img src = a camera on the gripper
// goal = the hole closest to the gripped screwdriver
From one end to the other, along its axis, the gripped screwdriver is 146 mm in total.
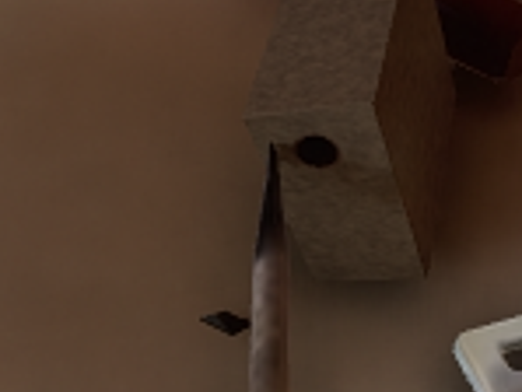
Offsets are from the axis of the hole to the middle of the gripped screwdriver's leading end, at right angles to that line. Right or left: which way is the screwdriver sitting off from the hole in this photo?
left
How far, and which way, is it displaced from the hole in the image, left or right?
5.8 mm left
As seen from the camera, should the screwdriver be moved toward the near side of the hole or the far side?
near
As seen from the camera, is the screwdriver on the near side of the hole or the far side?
far
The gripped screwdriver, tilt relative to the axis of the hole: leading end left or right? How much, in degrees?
12° left
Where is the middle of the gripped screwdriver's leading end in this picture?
(273, 150)
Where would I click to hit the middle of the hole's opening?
(317, 151)
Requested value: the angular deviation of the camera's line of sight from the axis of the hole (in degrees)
46
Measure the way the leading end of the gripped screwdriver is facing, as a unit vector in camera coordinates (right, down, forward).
[0.07, -0.81, 0.58]
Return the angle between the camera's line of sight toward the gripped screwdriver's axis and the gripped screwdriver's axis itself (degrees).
47
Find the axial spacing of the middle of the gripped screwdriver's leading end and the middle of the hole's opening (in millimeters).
0.7
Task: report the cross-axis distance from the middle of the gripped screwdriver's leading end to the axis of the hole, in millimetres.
5.9
